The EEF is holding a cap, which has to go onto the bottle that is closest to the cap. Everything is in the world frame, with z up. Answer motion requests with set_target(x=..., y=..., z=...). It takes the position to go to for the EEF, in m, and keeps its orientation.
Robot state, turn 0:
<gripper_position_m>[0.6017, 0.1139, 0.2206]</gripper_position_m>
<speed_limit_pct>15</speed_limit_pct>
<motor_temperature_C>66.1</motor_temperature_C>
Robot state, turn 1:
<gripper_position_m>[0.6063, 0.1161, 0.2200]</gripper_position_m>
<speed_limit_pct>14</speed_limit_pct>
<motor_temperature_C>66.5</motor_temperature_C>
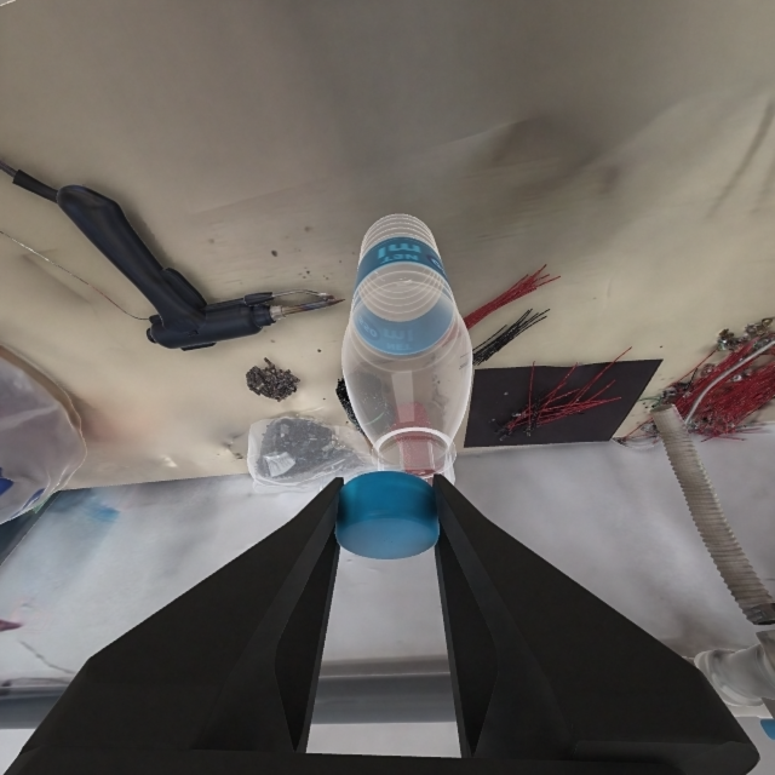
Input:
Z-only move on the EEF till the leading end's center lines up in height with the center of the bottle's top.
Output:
set_target(x=0.6063, y=0.1161, z=0.2179)
